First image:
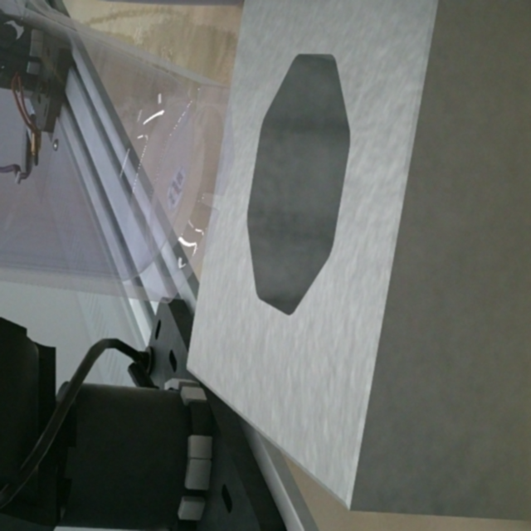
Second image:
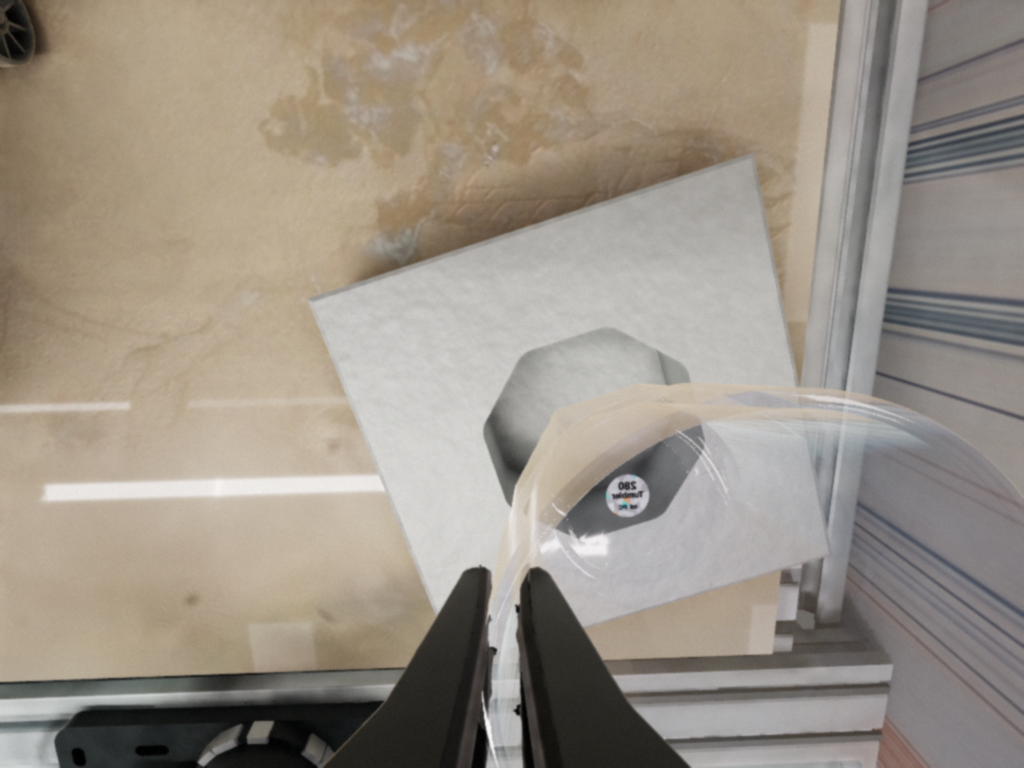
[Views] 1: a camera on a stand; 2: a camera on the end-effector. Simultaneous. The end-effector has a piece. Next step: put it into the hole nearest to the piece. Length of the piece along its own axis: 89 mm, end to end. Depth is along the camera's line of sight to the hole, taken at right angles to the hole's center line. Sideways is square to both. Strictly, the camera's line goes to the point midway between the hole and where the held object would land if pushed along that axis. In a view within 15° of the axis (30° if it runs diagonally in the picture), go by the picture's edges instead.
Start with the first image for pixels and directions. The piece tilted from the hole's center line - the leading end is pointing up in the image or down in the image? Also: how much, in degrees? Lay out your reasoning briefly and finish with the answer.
Leading end at (186, 190)
50 mm back along its center line: (10, 143)
If it were straight, that would be at (4, 165)
The difference has a component of 22.9 px up in the image
At about 3.84 px/mm, that's 22.9 / 3.84 = 6.0 mm
Its tail end leans asin(6.0 / 50) = 7° that way, so its leading end points down in the image
Final answer: Down, 7 degrees
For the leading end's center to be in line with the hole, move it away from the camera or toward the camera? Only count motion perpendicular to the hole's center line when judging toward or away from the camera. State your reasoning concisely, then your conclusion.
The first image: leading end at (186, 190), hole at (293, 181)
The second image: leading end at (624, 492), hole at (595, 438)
Let g be the gap along the axis, d the offset away from the first image's camera, and s the offset downward in the first image
s ≈ 6.8 mm
In the first image it looks 28.7 mm out along the axis: 0.94 g + 0.35 d = 28.7
In the second image it looks 0.2 mm across the axis (right is positive): -0.99 d - 0.13 s = 0.2
Solving: g = 30.9 mm, d = -1.1 mm
Final answer: Away
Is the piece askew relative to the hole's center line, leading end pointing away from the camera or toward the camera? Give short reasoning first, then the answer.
If it were straight, the piece would be seen about 74° from end-on
It's seen about 71° from end-on
Its tail end leans 74 - 71 = 3° toward the camera, so its leading end points away from the camera
Final answer: Away
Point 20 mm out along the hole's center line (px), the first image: (227, 171)
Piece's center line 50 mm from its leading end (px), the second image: (683, 566)
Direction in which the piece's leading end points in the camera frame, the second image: [-0.04, -0.11, 0.99]
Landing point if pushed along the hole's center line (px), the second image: (604, 454)
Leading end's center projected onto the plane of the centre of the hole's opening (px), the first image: (291, 205)
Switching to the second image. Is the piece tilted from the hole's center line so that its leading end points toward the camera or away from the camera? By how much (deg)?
Away, 6 degrees
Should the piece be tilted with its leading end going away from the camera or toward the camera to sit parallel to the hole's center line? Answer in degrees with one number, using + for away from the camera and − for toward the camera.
-6
